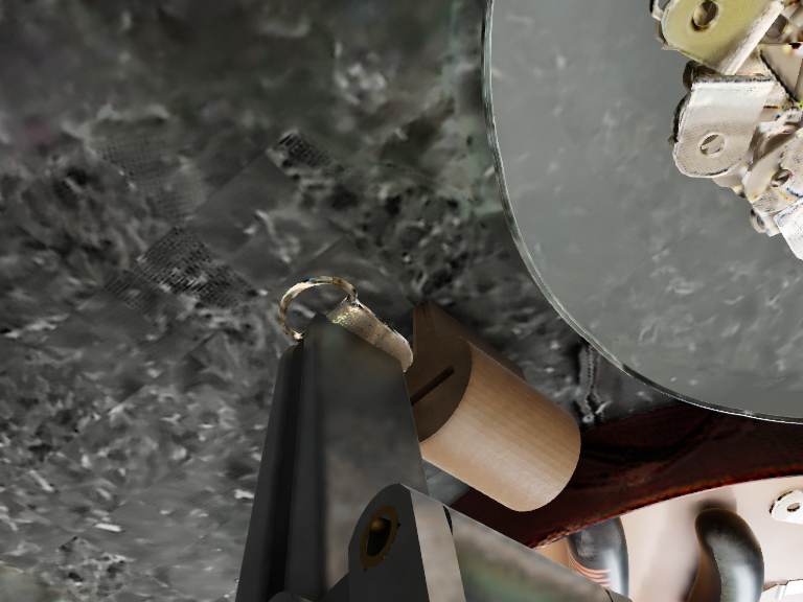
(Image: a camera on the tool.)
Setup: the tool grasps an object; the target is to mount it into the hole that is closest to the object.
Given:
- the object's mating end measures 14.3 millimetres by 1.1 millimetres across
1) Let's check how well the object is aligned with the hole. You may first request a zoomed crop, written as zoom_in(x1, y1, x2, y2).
zoom_in(190, 250, 440, 500)
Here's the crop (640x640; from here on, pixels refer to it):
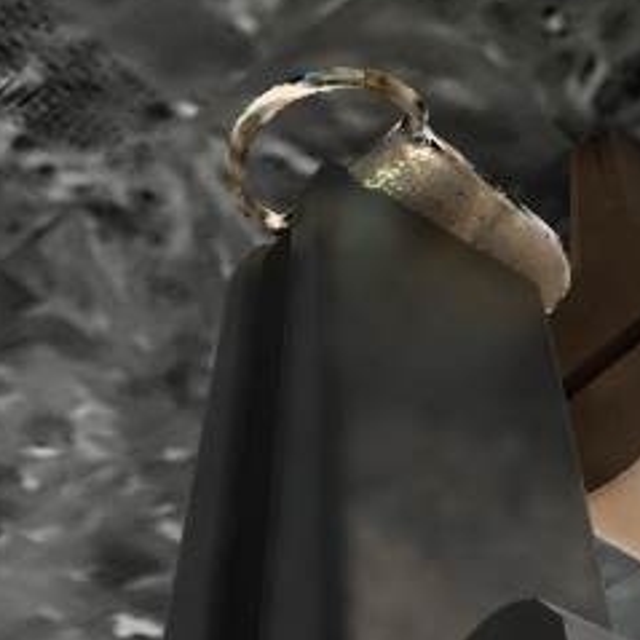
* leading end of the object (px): [536, 318]
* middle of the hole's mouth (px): [608, 355]
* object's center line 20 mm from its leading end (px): [356, 178]
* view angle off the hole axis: 58°
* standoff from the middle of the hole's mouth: 0.78 cm
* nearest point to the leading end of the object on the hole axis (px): [539, 312]
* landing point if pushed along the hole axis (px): [605, 362]
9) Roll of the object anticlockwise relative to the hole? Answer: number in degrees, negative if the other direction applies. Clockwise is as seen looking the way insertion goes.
-1
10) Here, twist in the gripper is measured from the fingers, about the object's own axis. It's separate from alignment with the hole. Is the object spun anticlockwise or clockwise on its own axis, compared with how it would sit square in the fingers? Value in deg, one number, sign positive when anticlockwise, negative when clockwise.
-7
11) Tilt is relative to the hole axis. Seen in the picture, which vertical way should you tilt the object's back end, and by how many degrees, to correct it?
Down, 5°
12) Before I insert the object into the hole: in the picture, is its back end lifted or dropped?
Lifted
